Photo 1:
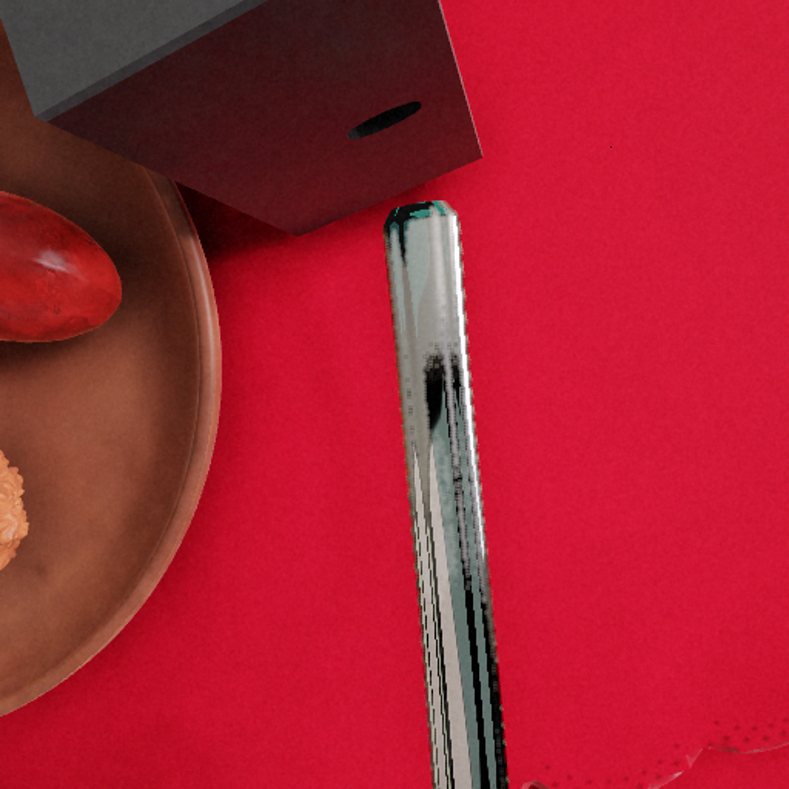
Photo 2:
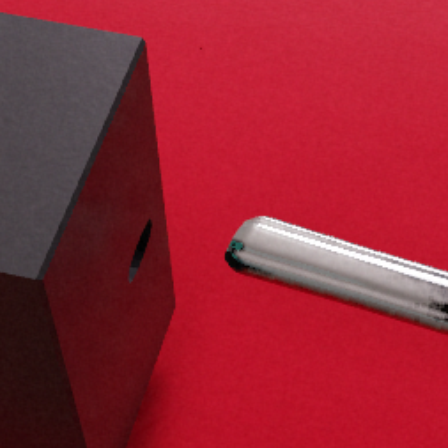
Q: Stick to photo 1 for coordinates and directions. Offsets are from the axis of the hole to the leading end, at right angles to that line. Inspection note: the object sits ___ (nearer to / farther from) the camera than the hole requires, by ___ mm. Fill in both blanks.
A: Nearer to, 6.1 mm

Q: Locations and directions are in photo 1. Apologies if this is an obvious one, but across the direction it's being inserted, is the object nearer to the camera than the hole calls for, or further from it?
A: nearer

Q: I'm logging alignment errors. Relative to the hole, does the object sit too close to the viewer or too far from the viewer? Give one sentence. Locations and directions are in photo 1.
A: It sits too close to the viewer.

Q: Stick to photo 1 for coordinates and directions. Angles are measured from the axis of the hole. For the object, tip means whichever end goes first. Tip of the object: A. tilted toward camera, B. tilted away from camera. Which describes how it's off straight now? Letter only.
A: B

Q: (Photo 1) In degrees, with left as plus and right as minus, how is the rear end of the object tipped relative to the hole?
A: +14.0°
